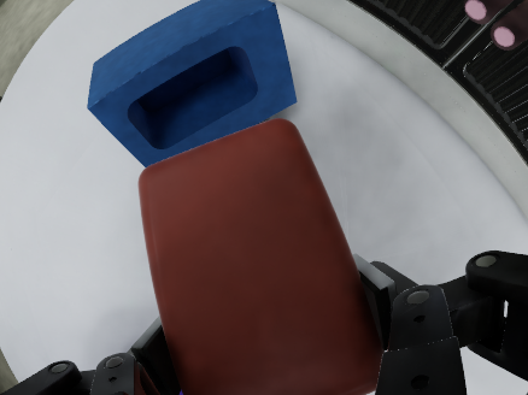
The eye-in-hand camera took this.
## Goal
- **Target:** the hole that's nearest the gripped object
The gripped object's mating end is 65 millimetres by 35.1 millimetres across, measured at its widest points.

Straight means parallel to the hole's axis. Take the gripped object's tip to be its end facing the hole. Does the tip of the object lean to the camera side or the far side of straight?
It leans to the camera side, by 10°.

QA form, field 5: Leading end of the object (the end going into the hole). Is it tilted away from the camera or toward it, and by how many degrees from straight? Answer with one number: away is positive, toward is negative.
-10°

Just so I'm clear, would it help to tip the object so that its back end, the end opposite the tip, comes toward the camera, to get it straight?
Yes

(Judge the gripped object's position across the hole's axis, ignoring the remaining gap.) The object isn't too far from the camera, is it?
Yes, it is.

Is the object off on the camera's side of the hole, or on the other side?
the other side

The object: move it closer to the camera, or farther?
Closer

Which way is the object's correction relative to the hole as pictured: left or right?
Right

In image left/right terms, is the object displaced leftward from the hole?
Yes

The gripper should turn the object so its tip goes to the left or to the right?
So the tip goes to the left.

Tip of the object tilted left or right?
Right
